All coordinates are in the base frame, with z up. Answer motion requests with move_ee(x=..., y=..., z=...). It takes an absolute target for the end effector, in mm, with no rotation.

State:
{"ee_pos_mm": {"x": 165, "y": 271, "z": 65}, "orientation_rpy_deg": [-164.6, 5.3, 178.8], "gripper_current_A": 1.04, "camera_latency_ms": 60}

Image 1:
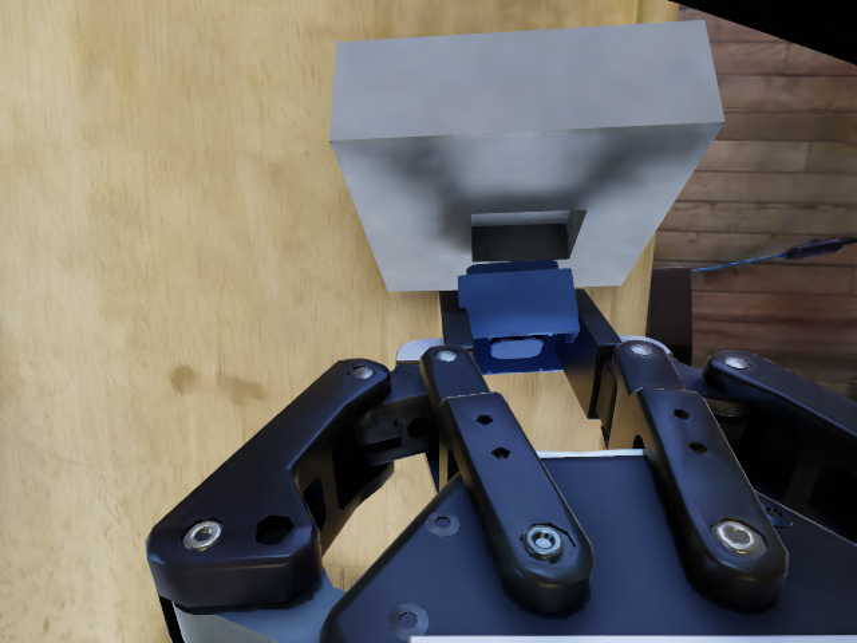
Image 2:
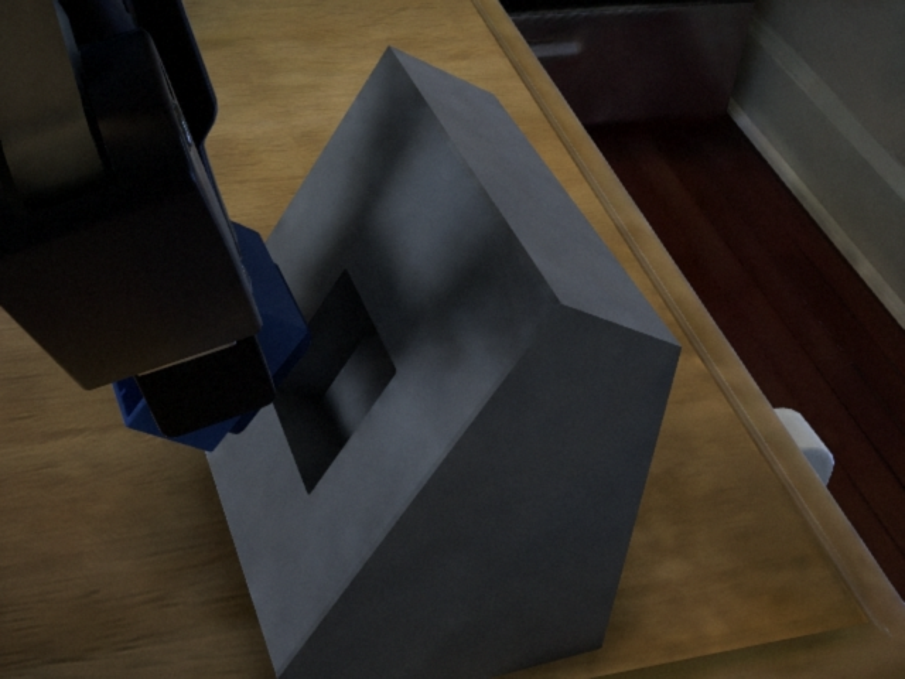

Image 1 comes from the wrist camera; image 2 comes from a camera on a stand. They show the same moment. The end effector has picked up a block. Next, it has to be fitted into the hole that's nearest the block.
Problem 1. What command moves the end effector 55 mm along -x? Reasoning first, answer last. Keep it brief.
Now at {"x": 165, "y": 271, "z": 65}
Move by {"x": -55, "y": 0, "z": 0}
x: 165 - 55 = 110
y: 271 + 0 = 271
z: 65 + 0 = 65
Answer: move_ee(x=110, y=271, z=65)
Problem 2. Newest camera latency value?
60 ms
